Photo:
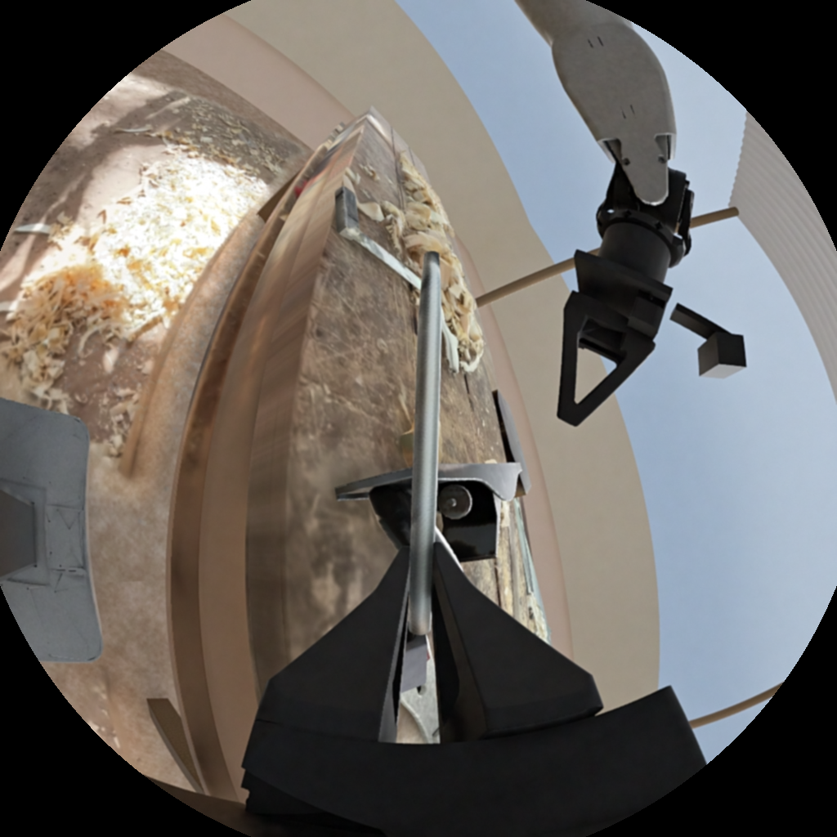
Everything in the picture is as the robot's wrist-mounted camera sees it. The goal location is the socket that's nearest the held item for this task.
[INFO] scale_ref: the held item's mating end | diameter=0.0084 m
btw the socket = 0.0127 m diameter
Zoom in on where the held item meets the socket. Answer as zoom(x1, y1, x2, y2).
zoom(360, 540, 510, 690)
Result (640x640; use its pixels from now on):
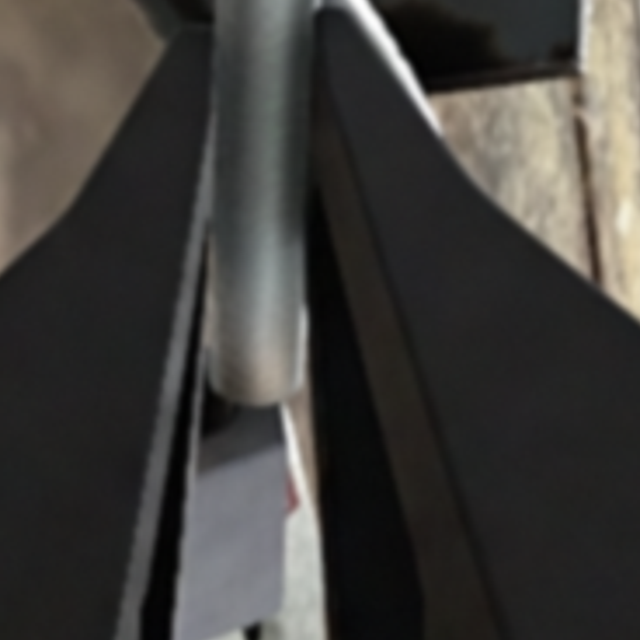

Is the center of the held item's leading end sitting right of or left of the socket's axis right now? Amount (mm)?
8.5 mm right

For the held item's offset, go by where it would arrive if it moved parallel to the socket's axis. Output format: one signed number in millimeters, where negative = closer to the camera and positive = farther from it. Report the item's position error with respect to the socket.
1.1

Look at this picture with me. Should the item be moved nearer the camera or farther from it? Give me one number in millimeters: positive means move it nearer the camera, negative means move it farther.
+1.1 mm
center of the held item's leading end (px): (255, 385)
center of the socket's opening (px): (160, 402)
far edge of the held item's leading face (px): (253, 361)
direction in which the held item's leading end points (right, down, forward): [-0.03, 1.00, -0.06]
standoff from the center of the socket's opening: 1.4 mm
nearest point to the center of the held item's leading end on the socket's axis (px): (160, 391)
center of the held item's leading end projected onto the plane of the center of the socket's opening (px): (254, 397)
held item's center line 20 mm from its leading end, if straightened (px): (259, 203)
